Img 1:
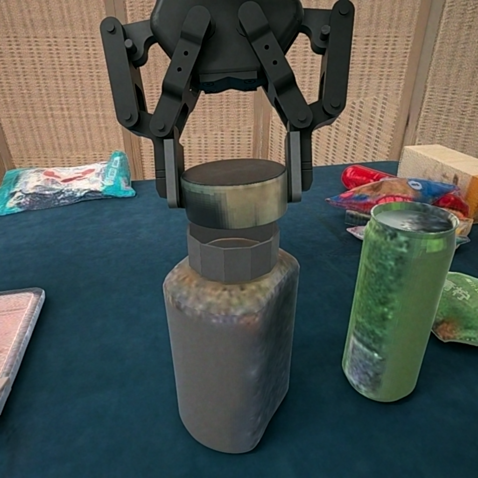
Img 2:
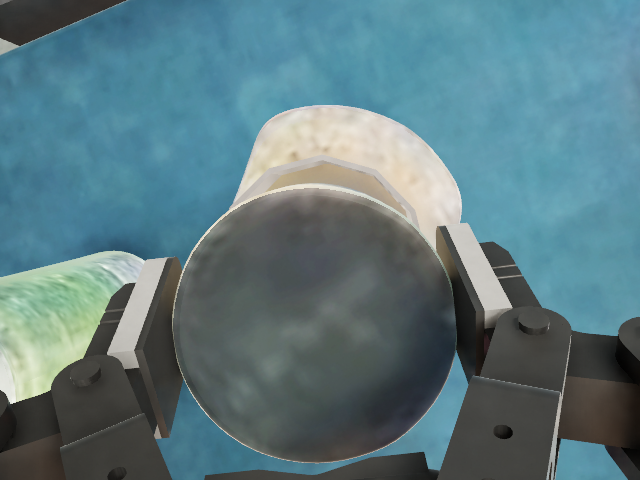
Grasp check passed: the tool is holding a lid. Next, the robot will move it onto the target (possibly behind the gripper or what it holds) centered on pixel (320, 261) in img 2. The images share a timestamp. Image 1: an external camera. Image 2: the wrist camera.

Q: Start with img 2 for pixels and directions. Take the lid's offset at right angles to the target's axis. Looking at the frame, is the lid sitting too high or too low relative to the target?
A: Too low

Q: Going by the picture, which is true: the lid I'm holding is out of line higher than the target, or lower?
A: lower

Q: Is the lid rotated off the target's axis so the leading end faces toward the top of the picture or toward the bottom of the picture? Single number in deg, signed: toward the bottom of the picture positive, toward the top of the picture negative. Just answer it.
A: -2

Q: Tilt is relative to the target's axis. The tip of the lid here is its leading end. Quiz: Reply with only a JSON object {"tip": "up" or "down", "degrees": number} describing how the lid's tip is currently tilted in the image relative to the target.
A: {"tip": "up", "degrees": 2}

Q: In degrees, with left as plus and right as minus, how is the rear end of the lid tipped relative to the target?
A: -4°

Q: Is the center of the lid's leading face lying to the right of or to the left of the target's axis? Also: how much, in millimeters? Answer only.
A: Left, 0.9 mm

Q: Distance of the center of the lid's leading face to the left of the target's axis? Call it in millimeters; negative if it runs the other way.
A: +0.9
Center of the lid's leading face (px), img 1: (236, 209)
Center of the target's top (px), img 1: (232, 227)
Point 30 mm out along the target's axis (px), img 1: (232, 178)
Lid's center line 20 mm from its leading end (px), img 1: (234, 177)
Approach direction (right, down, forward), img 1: [0.00, 0.89, 0.46]
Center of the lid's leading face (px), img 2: (315, 304)
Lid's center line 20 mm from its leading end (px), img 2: (314, 324)
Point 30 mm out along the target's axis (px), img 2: (310, 277)
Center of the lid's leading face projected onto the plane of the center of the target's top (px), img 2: (317, 299)
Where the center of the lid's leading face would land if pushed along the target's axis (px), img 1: (236, 220)

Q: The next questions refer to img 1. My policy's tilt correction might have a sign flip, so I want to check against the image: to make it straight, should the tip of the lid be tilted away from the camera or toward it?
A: The tip should be tilted away from the camera.

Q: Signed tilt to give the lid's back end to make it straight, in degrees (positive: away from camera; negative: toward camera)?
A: -3°

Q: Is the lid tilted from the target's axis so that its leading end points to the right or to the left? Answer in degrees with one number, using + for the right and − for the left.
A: +4

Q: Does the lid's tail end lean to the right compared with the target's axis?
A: No
